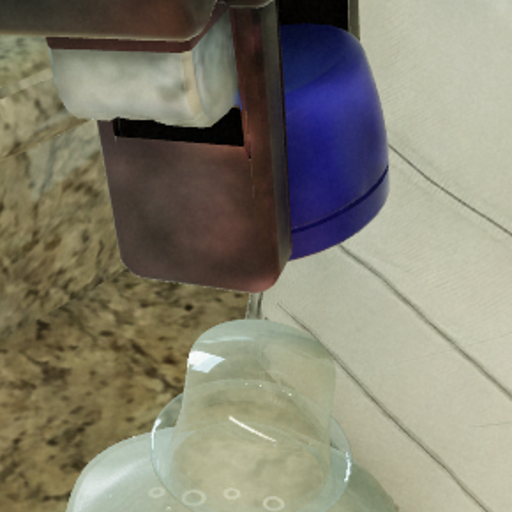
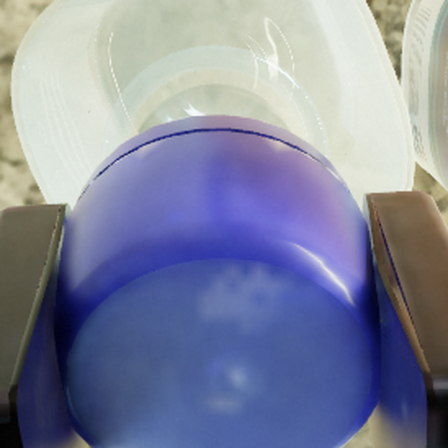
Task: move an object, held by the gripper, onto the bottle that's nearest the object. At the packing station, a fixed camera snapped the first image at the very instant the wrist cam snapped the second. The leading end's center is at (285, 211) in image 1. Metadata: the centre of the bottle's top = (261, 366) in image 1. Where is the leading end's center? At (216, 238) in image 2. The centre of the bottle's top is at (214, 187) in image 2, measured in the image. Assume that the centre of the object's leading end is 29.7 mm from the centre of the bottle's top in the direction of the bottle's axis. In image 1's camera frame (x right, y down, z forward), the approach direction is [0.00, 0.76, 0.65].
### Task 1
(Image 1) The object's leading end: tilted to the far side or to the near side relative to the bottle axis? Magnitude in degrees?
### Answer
near side, 4°
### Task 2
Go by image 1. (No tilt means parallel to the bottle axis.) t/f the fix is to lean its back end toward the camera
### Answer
true
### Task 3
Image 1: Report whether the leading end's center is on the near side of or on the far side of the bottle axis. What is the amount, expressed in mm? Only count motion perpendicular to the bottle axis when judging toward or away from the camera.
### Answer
near side, 0.5 mm
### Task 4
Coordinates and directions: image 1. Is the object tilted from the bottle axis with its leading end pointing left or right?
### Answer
right
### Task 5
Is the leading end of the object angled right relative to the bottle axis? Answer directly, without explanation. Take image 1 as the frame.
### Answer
yes
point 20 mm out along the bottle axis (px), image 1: (275, 264)
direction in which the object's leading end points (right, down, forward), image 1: [0.32, 0.81, 0.49]
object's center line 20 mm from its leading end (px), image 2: (220, 369)
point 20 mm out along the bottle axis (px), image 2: (213, 221)
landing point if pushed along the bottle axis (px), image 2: (217, 183)
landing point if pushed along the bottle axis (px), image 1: (263, 369)
